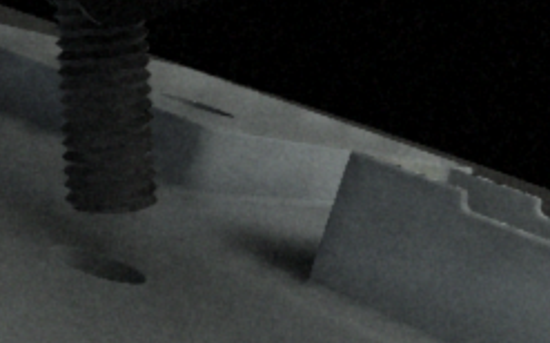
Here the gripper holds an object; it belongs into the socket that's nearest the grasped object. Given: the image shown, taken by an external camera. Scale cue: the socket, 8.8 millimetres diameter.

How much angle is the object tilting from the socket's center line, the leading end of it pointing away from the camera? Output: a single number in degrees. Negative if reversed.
6

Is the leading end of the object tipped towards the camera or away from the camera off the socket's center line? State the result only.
Away

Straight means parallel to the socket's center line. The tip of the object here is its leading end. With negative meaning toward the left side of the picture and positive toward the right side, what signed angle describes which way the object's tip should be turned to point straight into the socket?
-20°

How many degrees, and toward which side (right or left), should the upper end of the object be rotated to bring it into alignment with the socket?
20° to the right

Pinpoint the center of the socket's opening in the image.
(98, 263)

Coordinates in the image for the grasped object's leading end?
(111, 202)

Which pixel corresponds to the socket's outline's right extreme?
(145, 278)

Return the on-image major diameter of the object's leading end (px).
92

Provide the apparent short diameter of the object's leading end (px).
24

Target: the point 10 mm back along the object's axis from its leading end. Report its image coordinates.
(105, 93)

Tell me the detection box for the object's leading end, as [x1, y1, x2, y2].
[65, 190, 157, 214]

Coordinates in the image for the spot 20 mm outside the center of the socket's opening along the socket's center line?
(164, 53)

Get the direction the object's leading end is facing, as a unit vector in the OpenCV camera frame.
[0.05, 0.98, 0.17]

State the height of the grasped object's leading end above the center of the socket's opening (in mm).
5.7

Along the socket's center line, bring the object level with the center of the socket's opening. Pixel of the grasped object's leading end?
(92, 261)

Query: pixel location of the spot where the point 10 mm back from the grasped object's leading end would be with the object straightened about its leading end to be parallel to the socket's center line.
(144, 96)
